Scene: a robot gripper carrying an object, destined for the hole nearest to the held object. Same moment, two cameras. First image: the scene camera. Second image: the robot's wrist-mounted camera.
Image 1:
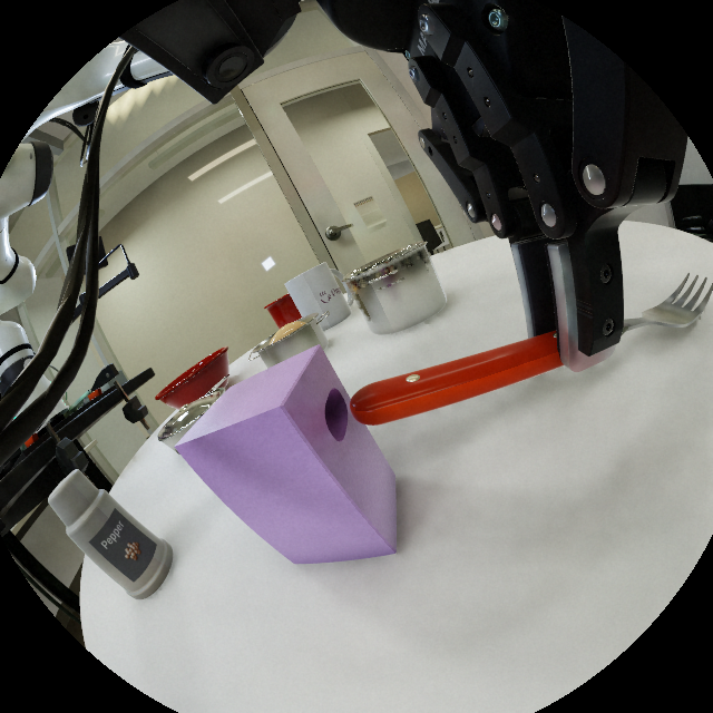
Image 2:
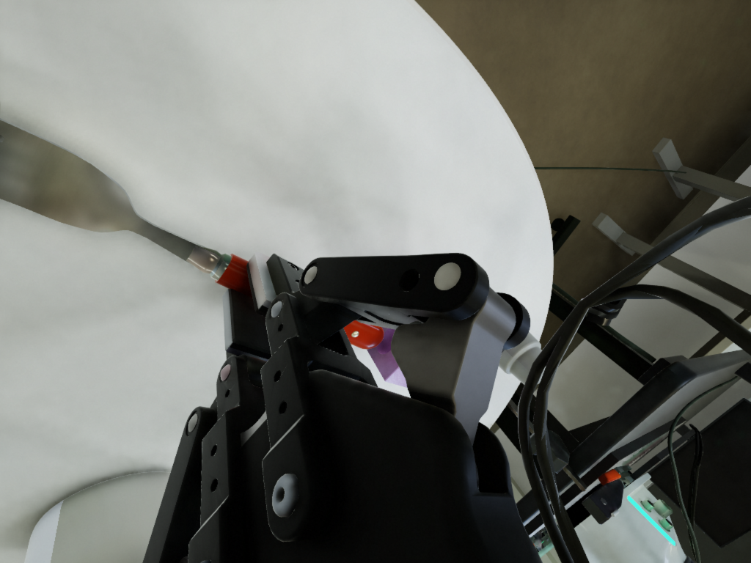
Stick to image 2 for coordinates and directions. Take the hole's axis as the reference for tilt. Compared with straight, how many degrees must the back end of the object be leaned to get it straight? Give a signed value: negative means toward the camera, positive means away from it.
-11°
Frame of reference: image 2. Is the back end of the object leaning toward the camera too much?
No
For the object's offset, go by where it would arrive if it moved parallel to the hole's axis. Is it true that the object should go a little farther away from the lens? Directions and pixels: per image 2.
No
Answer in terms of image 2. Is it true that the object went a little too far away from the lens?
Yes
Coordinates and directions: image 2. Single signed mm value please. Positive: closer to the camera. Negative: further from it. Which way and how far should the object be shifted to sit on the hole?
4
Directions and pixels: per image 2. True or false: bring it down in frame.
False
